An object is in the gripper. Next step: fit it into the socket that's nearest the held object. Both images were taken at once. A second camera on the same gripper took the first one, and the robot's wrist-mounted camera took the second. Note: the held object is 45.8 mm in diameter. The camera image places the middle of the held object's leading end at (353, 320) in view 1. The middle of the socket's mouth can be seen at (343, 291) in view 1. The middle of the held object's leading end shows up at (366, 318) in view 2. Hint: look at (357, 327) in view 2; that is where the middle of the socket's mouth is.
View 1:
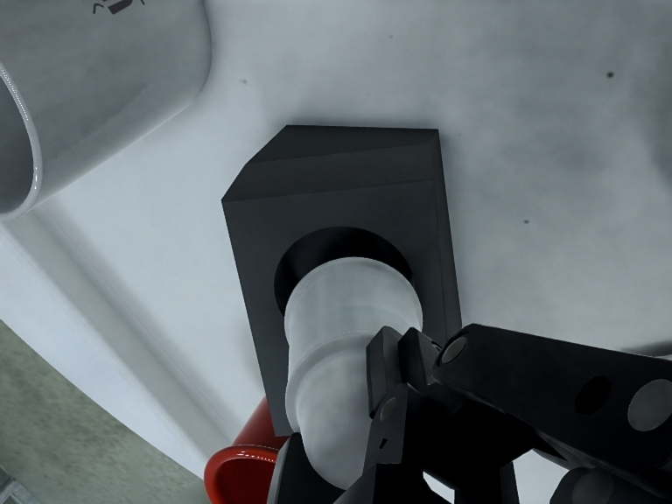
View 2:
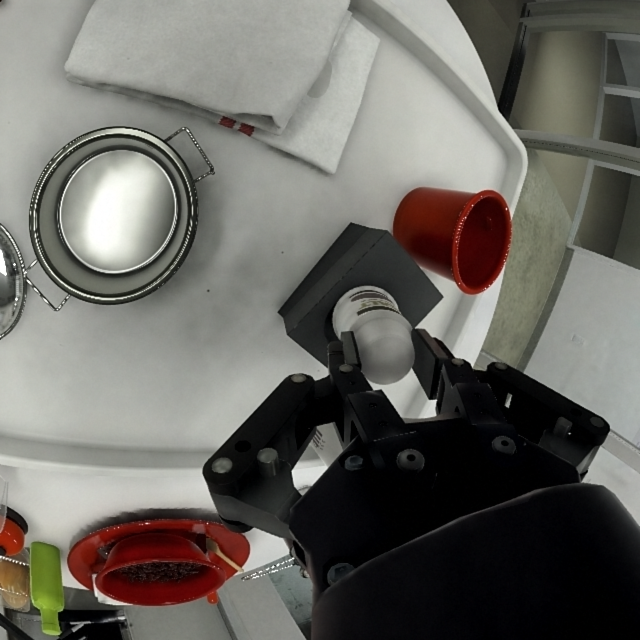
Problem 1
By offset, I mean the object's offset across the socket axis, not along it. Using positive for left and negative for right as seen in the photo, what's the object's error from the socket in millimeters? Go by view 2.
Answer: -4.1 mm
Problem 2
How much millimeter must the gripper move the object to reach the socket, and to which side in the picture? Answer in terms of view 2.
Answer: 4.1 mm to the left
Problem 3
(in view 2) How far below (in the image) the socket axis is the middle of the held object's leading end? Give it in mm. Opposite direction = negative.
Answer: -7.8
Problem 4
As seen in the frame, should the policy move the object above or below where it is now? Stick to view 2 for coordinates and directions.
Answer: Below
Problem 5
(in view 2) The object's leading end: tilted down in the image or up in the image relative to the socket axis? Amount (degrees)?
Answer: down, 0.7 degrees
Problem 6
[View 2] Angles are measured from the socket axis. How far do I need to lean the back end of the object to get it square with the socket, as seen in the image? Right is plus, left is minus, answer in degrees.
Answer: 8.5°
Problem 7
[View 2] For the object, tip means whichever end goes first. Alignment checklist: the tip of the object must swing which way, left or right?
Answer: left
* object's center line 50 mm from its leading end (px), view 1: (361, 404)
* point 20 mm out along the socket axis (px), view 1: (339, 322)
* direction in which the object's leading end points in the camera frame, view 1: [-0.02, -0.33, 0.94]
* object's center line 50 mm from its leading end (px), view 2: (380, 346)
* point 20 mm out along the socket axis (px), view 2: (366, 337)
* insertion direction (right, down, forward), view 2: [-0.17, -0.31, 0.93]
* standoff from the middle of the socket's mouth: 5.7 mm
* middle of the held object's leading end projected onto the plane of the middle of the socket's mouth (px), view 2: (363, 316)
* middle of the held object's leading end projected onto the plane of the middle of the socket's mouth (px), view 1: (354, 311)
